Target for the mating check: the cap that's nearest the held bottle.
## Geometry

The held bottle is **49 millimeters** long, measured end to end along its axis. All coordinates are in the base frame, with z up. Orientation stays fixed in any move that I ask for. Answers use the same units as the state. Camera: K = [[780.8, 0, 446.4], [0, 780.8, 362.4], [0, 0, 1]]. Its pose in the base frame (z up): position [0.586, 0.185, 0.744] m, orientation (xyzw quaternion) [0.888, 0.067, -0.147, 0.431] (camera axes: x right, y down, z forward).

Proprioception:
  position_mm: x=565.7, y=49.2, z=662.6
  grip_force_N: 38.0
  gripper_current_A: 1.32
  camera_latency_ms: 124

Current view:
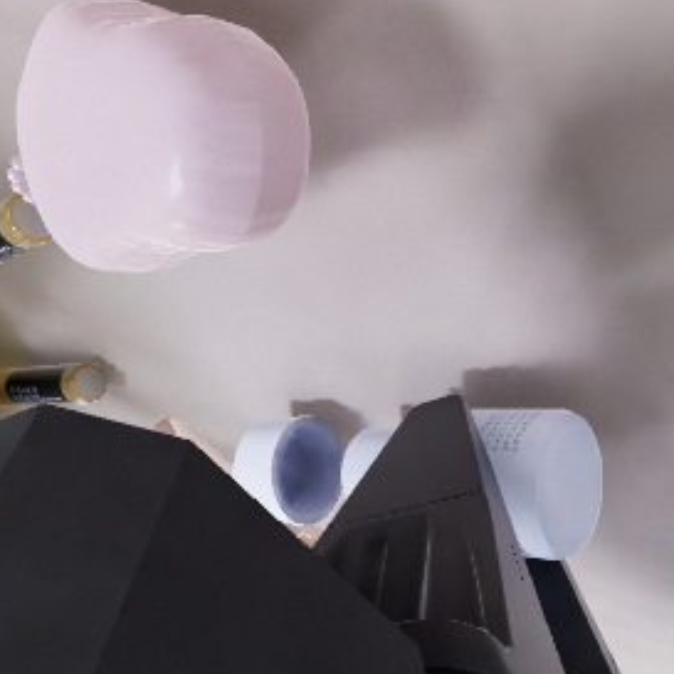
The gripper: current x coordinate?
565.7
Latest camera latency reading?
124 ms
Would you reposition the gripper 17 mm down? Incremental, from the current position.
x=0.0, y=0.0, z=-17.0
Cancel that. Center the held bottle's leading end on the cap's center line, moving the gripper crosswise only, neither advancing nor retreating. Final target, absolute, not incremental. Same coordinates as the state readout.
x=565.7, y=49.2, z=662.7
